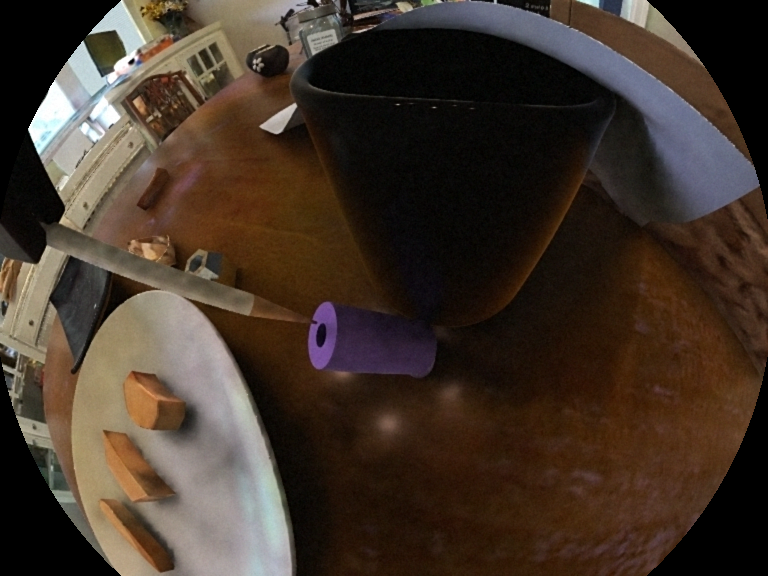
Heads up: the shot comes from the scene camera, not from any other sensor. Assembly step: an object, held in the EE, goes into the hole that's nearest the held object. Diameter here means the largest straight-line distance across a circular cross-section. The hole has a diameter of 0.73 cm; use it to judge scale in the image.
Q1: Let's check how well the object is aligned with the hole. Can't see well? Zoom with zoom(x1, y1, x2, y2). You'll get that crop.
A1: zoom(230, 260, 370, 400)
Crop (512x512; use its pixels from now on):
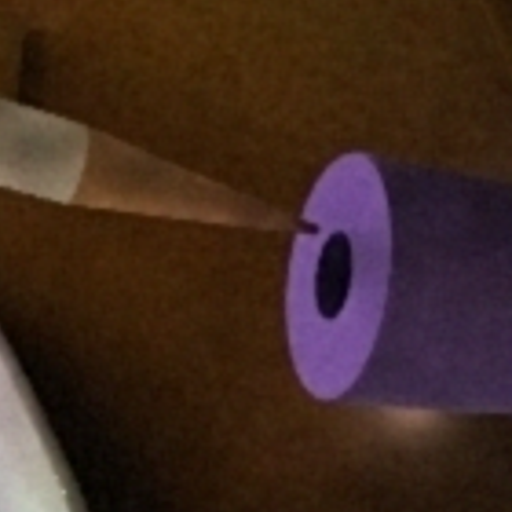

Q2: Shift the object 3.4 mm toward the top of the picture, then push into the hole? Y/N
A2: No. That move goes the wrong way. Swing the object's tail end 3.9° toward the bottom of the picture and 6.8° away from the viewer, pivoting on its leading end. Shift the object 3.4 mm toward the bottom of the picture. Then slide it straight in.

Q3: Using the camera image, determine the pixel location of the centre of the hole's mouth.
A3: (333, 275)

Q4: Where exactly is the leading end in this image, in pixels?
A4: (317, 230)

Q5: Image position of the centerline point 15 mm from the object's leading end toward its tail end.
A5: (147, 184)

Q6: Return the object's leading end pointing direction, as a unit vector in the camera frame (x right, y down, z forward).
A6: [0.71, 0.29, 0.65]

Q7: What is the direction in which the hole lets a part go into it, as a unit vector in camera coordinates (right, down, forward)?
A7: [0.79, 0.21, 0.57]

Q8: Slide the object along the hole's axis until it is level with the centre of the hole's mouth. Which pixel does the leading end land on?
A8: (337, 233)

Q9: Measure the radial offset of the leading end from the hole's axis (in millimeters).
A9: 3.4
